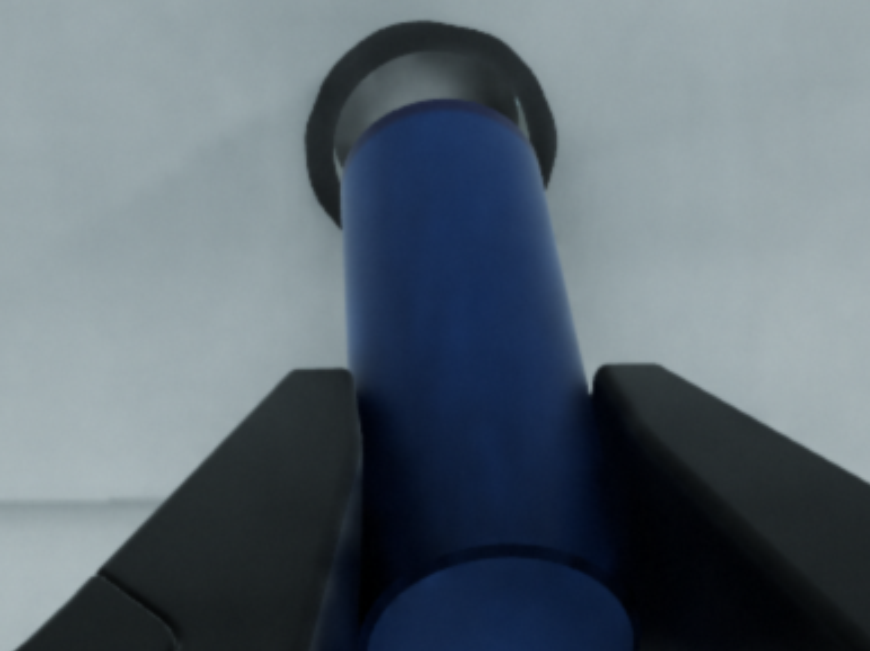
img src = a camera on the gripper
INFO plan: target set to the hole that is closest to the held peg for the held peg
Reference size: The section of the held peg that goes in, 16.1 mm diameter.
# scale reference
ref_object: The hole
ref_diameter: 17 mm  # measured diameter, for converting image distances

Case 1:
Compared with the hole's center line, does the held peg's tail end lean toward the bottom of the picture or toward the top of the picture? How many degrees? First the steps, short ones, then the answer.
Leading end at [439, 182]
50 mm back along its center line: [500, 649]
If it were straight, that would be at [509, 424]
The difference has a component of 243.9 px toward the bottom of the picture
At about 16.55 px/mm, that's 243.9 / 16.55 = 14.7 mm
Its tail end leans asin(14.7 / 50) = 17° that way, so its leading end points toward the top of the picture
So: Down, 17°
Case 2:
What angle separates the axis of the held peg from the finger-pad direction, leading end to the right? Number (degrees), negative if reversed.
1
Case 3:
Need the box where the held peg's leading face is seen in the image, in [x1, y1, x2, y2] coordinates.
[340, 95, 538, 264]
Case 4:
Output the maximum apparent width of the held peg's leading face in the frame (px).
200 px
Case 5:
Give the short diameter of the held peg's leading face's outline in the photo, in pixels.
167 px
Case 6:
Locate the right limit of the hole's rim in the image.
[530, 148]
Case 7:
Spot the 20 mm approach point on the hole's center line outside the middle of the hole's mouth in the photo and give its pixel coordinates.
[449, 210]
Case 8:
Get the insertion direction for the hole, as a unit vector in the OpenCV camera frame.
[-0.01, -0.31, 0.95]
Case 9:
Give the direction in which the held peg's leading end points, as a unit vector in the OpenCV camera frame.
[-0.02, -0.58, 0.81]
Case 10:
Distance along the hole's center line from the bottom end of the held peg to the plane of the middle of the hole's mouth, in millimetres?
Can't tell exactly from nearly end-on: about 4 to 20 mm. A side view would settle it.
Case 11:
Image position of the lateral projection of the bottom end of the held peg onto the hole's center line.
[441, 183]
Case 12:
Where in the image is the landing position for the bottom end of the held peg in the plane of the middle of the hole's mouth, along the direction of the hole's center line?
[429, 147]
